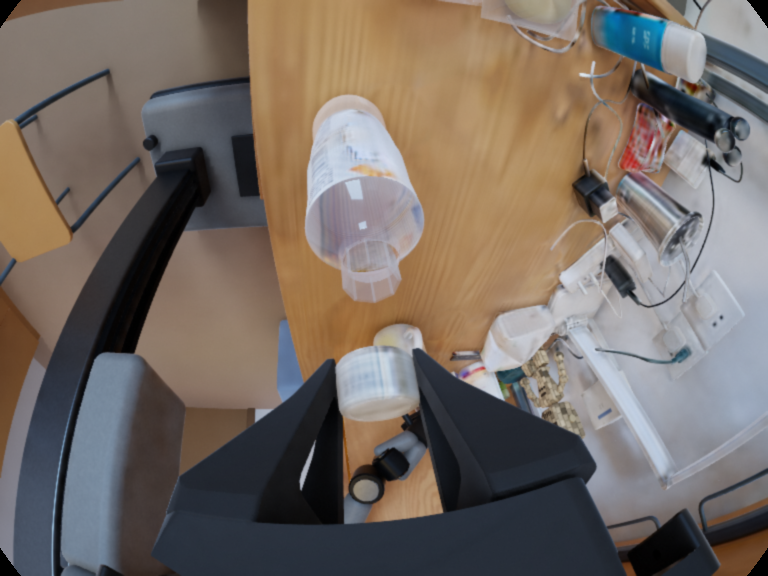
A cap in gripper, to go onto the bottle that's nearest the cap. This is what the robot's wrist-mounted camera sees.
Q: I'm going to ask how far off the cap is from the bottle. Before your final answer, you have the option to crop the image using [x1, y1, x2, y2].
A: [220, 190, 460, 430]
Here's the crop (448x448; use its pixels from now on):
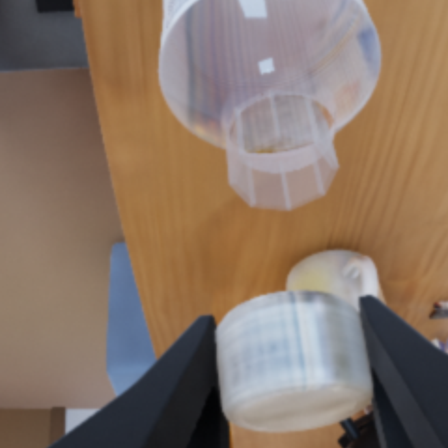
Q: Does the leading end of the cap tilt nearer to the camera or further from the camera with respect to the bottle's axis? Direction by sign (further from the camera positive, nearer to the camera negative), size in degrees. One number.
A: -1
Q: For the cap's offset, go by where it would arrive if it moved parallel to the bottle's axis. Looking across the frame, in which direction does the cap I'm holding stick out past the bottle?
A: To the left.
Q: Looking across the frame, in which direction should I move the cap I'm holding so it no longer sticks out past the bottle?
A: To the right.
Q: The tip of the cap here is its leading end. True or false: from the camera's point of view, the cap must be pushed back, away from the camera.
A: False
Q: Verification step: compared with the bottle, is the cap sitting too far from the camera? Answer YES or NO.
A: YES
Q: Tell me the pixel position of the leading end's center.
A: x=287, y=322
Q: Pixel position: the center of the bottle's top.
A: x=284, y=176
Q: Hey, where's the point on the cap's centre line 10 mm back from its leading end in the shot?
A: x=293, y=367
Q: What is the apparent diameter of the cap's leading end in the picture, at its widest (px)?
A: 134
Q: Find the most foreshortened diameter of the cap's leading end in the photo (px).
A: 61
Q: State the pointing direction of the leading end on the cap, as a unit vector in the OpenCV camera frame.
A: [-0.14, -0.75, 0.64]
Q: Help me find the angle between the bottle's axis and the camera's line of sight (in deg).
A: 48
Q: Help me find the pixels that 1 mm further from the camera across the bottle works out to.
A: 3.1
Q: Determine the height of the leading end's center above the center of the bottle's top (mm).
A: 29.4
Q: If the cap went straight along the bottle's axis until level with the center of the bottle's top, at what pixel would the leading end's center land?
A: x=271, y=211
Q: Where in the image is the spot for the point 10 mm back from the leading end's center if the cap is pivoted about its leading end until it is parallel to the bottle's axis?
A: x=293, y=366
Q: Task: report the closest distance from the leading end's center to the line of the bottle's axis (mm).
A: 11.8
